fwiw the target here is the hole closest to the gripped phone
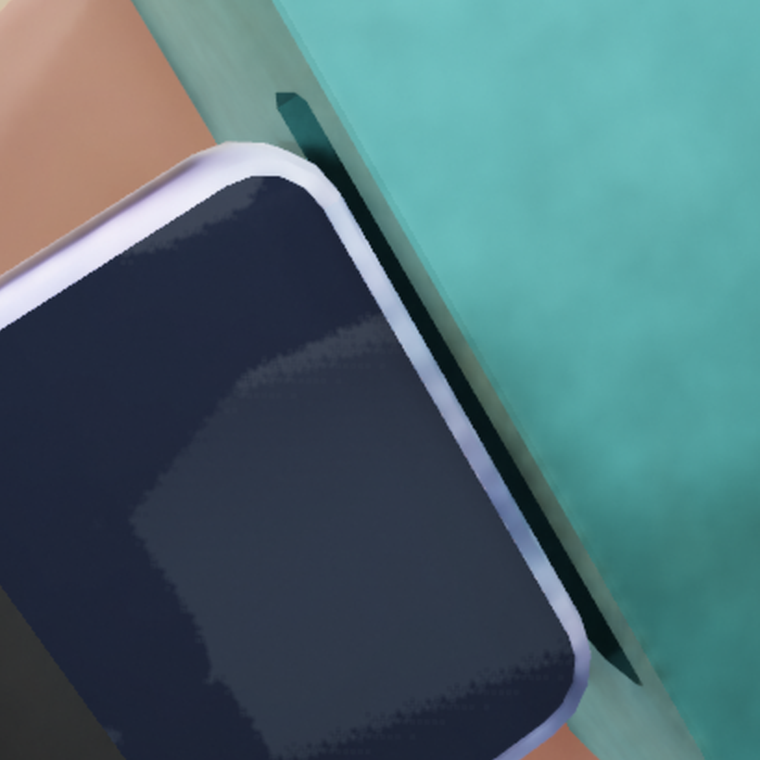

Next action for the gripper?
Twist the gripped phone 2 degrees counterclockwise, as seen from its rear end. Then guide it straight in.
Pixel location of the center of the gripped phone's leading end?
(453, 407)
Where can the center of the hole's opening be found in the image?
(462, 399)
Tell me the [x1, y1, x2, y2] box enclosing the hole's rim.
[267, 92, 647, 693]
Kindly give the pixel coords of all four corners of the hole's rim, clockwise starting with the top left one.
(267, 92), (301, 92), (647, 693), (591, 648)
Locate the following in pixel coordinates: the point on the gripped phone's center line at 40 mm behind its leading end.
(146, 618)
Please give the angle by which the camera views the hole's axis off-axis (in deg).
78 degrees
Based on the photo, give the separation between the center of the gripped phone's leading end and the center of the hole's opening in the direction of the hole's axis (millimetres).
1 mm
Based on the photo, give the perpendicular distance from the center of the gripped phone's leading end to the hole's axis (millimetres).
0 mm
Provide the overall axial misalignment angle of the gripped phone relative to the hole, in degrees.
1 degree
